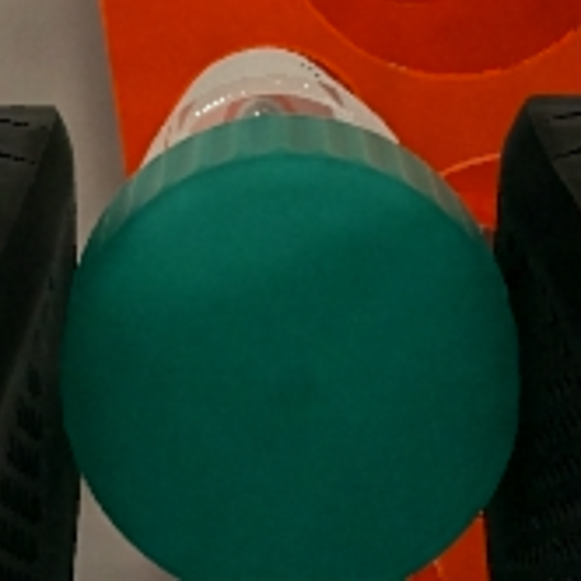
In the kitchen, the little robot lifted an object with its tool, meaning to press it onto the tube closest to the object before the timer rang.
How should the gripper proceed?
Swing the object's back end 7° up in the image, pivoting on its leading end. Shift the object 3.7 mm up in the image. Then slide it straight on.
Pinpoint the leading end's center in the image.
(286, 329)
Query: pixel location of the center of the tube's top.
(276, 221)
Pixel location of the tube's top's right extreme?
(424, 221)
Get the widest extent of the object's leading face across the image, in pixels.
440
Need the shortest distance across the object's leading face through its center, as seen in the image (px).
429
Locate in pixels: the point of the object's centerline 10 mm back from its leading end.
(290, 382)
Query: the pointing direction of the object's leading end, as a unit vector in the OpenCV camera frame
[0.03, -0.06, 1.00]
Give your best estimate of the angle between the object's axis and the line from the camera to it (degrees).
14
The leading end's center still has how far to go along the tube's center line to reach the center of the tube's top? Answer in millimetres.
Unclear when looking along the axis: roughly 17 to 32 mm. A look from the side would help.
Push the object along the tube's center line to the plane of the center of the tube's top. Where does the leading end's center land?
(279, 287)
